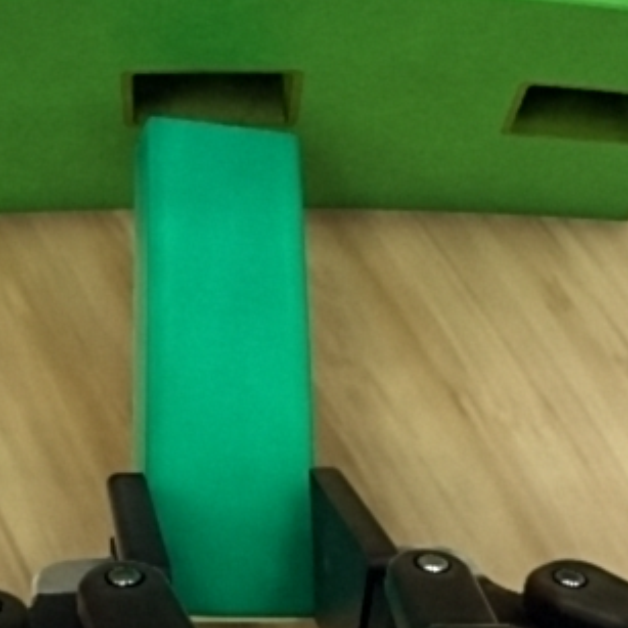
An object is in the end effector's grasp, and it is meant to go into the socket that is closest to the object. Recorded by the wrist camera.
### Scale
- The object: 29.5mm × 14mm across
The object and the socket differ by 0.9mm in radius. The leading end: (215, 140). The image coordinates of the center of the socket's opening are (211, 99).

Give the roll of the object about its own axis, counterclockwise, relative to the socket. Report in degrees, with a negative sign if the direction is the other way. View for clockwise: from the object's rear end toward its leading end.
-13
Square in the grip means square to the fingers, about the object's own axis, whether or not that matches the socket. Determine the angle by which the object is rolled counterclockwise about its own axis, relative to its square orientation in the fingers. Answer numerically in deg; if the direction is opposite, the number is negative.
-6
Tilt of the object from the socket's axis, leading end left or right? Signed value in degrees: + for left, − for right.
-1
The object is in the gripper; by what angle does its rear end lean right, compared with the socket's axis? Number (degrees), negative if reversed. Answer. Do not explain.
-1
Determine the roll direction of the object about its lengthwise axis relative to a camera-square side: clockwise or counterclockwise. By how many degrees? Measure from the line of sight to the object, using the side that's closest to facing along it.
clockwise, 16°
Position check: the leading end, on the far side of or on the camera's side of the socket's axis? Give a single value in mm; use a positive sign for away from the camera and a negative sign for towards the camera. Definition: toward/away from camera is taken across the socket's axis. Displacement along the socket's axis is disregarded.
1.9
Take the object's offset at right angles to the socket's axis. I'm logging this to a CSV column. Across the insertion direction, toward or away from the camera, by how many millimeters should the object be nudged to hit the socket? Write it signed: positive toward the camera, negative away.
1.9
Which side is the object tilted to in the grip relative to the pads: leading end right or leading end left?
right
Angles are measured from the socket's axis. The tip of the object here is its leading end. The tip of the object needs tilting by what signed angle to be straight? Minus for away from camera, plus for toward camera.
-8°
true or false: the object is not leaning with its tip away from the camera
true
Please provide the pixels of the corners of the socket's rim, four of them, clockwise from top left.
(129, 73), (294, 73), (287, 124), (133, 125)
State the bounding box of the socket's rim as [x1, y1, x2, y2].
[129, 73, 294, 125]
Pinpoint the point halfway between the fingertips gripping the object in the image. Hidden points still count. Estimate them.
(221, 520)
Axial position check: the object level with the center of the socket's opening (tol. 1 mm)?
no
